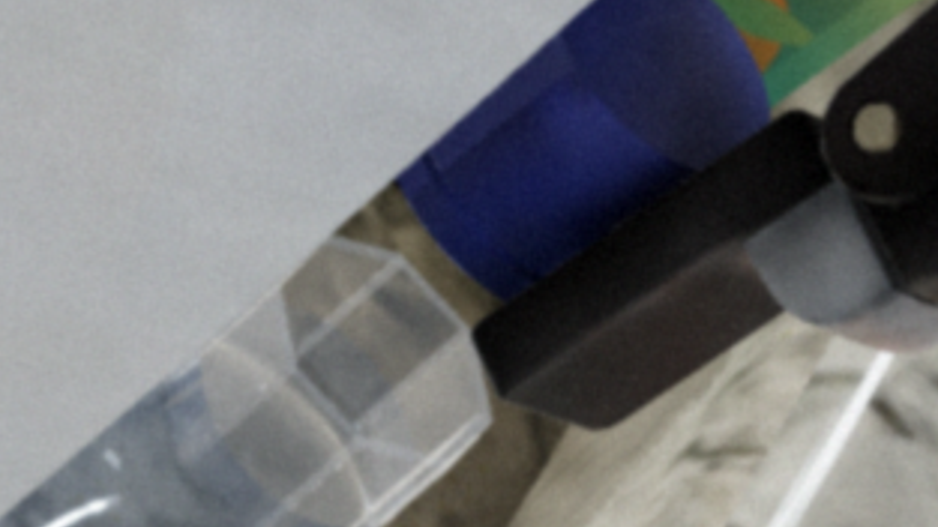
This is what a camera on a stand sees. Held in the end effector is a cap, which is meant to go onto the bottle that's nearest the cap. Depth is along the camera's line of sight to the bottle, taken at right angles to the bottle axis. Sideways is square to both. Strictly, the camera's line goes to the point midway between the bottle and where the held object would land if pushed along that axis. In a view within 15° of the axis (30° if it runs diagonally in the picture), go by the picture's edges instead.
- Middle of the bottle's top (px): (381, 350)
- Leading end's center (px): (509, 187)
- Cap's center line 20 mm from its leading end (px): (650, 64)
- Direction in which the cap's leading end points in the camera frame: [-0.61, 0.53, 0.59]
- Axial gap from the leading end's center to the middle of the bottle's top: 26.5 mm
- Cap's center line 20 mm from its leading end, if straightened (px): (645, 66)
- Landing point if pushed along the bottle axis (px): (337, 340)
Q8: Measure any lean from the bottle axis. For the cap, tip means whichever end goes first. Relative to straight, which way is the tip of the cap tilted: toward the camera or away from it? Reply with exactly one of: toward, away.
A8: toward
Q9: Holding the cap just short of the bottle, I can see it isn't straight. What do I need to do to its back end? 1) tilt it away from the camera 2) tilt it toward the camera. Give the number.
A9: 2
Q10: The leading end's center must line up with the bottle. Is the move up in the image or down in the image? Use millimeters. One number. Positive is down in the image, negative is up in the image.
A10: 3.4
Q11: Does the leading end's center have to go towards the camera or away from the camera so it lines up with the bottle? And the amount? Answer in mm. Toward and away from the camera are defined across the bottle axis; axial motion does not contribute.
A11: Away, 4.0 mm
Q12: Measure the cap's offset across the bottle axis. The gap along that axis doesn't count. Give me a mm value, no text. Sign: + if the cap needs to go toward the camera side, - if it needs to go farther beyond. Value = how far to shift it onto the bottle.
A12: -4.0
